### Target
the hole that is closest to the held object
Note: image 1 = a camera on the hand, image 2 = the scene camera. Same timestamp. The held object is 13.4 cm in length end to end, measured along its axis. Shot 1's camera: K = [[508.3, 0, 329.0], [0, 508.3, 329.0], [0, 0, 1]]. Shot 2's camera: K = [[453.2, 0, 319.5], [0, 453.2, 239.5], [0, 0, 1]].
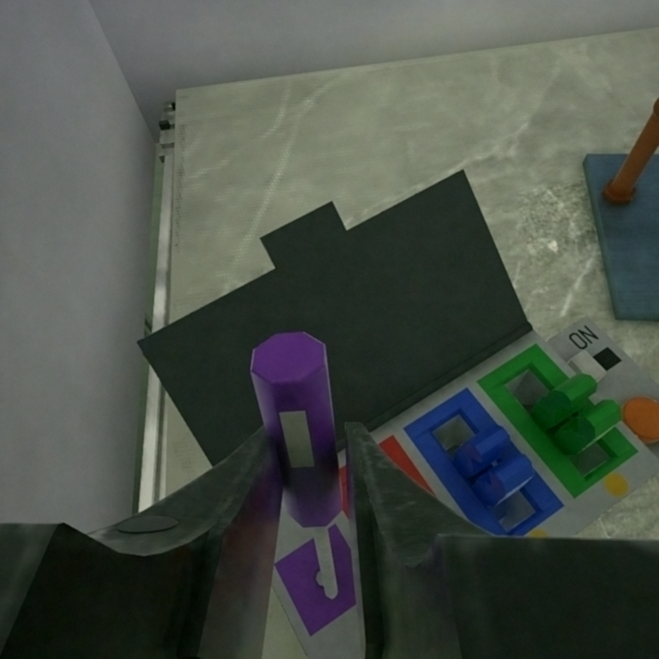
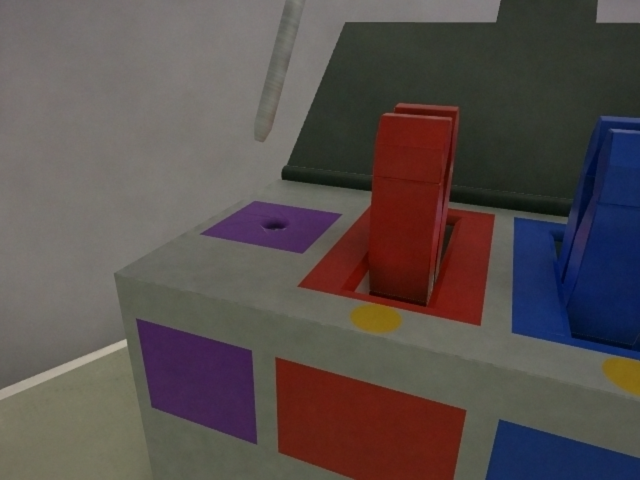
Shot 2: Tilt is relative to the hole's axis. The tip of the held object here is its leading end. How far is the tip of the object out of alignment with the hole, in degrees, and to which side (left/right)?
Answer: 17 degrees, left
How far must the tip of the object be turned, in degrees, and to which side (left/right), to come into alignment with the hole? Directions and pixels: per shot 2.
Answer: 17 degrees, right
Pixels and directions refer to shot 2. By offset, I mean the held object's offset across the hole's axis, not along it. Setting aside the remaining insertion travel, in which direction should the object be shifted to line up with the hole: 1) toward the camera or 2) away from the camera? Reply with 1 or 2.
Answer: 2
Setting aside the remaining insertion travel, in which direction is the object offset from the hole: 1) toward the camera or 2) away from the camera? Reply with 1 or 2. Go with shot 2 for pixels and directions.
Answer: 1
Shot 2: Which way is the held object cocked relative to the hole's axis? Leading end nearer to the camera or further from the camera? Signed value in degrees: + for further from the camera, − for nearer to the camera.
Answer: -11
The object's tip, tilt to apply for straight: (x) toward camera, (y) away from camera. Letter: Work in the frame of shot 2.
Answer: y
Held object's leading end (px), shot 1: [332, 595]
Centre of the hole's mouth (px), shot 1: [323, 577]
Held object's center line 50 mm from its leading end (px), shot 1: [320, 534]
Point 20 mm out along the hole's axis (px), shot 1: [319, 574]
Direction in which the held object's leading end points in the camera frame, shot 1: [0.08, 0.75, 0.65]
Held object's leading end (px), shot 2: [259, 141]
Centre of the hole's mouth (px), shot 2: [275, 223]
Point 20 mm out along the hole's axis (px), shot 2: [273, 162]
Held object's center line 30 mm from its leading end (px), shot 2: [288, 29]
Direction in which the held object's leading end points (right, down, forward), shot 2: [-0.28, 0.94, 0.18]
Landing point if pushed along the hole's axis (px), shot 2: [262, 235]
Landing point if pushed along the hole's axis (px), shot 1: [336, 597]
